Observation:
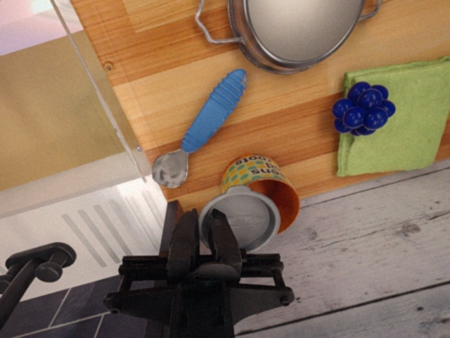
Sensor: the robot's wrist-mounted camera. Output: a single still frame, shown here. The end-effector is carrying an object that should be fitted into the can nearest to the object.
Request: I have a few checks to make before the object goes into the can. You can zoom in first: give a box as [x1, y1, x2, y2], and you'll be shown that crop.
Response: [80, 80, 310, 310]
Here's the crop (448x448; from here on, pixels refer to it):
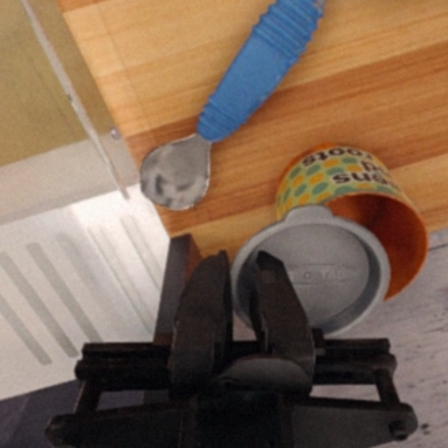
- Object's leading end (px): (307, 274)
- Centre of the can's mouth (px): (357, 255)
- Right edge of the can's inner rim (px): (426, 235)
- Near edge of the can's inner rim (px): (342, 197)
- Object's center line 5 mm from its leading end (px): (309, 282)
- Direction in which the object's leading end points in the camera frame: [-0.08, -0.45, 0.89]
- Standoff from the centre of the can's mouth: 9.0 mm
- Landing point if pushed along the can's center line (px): (304, 261)
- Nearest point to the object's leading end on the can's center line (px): (363, 268)
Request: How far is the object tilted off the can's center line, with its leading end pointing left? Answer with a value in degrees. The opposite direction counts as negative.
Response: 0
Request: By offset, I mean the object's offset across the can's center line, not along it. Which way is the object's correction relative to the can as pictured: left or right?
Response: Right
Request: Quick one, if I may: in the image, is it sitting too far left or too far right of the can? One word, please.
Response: left
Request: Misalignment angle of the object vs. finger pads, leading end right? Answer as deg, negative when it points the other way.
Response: 0
